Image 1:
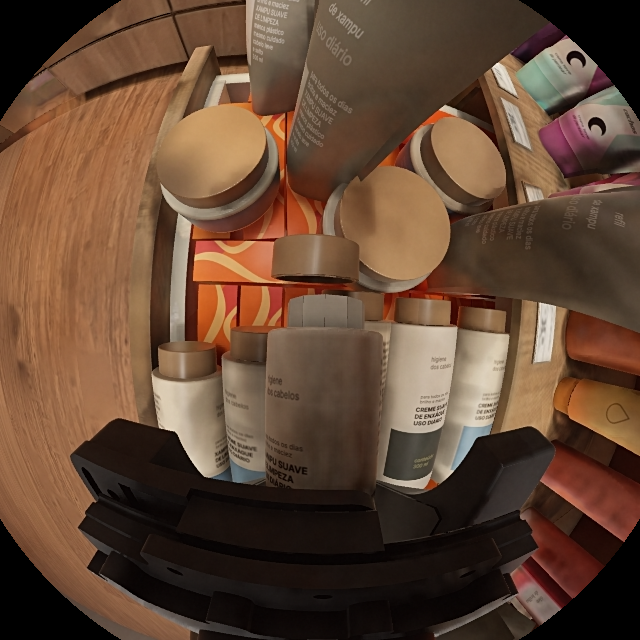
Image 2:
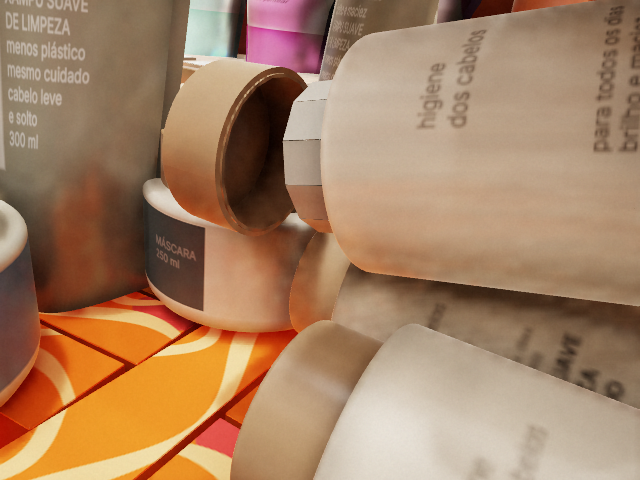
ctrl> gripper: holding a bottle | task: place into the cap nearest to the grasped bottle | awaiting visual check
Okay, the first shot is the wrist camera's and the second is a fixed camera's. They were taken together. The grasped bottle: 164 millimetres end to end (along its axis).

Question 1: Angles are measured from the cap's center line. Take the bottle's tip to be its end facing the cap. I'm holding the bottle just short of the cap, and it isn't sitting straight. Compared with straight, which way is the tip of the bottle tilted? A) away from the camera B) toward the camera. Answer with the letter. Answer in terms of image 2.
A

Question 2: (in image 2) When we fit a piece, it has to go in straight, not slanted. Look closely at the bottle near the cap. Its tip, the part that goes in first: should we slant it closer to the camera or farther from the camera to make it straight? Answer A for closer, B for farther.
A

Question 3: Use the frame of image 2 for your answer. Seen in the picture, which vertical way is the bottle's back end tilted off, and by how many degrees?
Up, 12.1°

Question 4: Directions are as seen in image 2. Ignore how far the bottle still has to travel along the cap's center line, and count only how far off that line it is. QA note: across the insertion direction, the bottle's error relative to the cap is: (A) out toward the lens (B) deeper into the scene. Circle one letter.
B

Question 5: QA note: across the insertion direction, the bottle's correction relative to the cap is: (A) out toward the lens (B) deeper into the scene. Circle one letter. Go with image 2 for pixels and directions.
A
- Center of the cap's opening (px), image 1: (315, 280)
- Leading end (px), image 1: (326, 304)
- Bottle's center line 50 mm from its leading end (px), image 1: (323, 401)
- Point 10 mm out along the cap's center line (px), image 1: (314, 299)
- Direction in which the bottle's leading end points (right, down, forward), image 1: [0.03, -0.99, 0.16]
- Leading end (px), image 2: (325, 158)
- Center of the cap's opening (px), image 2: (274, 155)
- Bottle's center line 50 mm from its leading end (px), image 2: (523, 157)
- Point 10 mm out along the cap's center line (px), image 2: (305, 164)
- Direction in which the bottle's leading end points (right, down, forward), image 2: [-0.85, -0.08, 0.52]
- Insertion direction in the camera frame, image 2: [-0.85, -0.29, 0.44]
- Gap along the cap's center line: 12 mm
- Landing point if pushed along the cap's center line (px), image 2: (288, 148)
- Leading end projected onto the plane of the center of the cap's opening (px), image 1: (327, 280)
